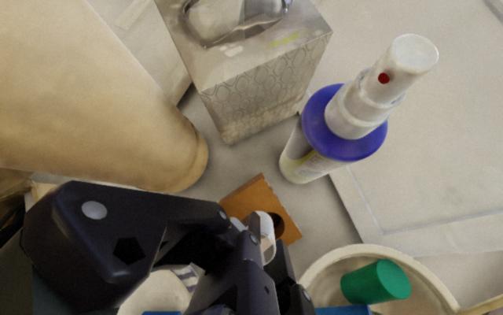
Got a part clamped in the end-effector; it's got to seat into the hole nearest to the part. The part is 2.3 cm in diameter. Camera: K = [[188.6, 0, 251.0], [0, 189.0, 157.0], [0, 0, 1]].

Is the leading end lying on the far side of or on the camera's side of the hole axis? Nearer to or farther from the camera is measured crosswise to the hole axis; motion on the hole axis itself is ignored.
camera's side
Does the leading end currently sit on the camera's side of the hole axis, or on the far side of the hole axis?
camera's side
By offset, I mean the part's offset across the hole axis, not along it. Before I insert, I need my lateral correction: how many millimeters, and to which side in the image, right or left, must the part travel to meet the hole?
9.1 mm, right
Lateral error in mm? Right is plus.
-9.1 mm
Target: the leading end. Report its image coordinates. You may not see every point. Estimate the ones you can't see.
(258, 225)
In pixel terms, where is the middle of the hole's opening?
(270, 226)
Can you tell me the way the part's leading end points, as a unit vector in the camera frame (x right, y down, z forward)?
[0.04, -0.05, 1.00]
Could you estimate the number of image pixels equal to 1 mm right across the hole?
1.2
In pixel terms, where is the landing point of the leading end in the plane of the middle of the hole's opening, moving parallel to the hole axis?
(258, 220)
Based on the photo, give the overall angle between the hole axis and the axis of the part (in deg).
2.1
